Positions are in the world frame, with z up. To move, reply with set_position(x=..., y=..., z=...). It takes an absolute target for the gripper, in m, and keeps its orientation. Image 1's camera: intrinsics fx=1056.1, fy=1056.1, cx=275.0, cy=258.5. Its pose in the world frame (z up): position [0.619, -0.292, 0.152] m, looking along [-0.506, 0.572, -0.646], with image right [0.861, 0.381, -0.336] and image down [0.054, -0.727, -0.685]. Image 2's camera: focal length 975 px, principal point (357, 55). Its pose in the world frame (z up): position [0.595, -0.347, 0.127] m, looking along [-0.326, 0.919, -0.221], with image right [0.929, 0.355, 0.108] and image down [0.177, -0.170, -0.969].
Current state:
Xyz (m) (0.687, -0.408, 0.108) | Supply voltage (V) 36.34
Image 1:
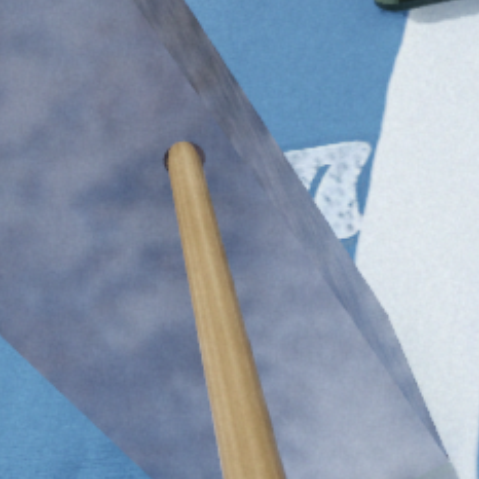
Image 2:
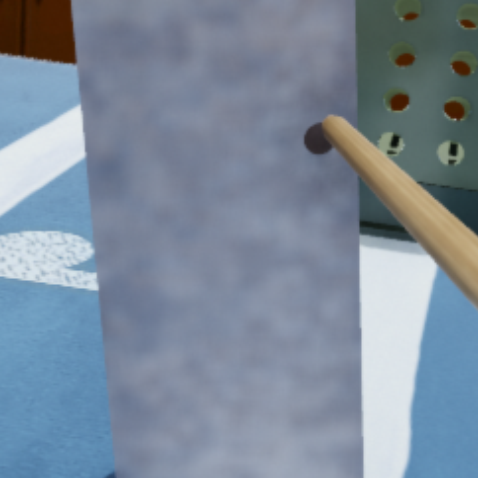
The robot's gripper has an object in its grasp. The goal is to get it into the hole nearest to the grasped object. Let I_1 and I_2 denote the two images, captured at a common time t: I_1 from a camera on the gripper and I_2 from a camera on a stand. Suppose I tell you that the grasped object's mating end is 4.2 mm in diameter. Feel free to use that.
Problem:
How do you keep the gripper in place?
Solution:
set_position(x=0.687, y=-0.408, z=0.108)
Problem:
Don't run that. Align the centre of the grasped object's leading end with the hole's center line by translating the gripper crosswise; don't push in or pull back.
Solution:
set_position(x=0.687, y=-0.408, z=0.105)
